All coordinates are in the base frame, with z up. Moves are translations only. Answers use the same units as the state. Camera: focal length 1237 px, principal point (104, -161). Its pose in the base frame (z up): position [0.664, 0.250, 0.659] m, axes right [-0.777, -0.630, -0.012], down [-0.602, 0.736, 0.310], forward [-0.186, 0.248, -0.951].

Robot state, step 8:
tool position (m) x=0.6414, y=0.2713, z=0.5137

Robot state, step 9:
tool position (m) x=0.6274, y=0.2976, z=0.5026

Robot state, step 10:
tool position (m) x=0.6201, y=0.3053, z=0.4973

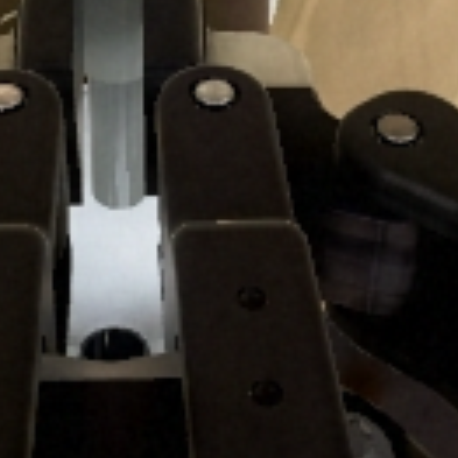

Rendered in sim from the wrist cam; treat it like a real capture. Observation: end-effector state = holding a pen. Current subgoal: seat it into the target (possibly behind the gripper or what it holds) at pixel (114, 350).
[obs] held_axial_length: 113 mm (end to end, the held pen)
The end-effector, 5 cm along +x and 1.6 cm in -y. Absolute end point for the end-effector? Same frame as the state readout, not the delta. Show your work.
Now at x=0.6201, y=0.3053, z=0.4973
Move by x=0.0500, y=-0.0160, z=0.0000
x: 0.6201 + 0.0500 = 0.6701
y: 0.3053 - 0.0160 = 0.2893
z: 0.4973 + 0.0000 = 0.4973
So: x=0.6701, y=0.2893, z=0.4973

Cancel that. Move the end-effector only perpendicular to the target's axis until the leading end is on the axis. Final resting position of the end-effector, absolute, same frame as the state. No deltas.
x=0.6216, y=0.3066, z=0.4931

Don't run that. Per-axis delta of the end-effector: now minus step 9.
x=-0.0073, y=0.0077, z=-0.0053
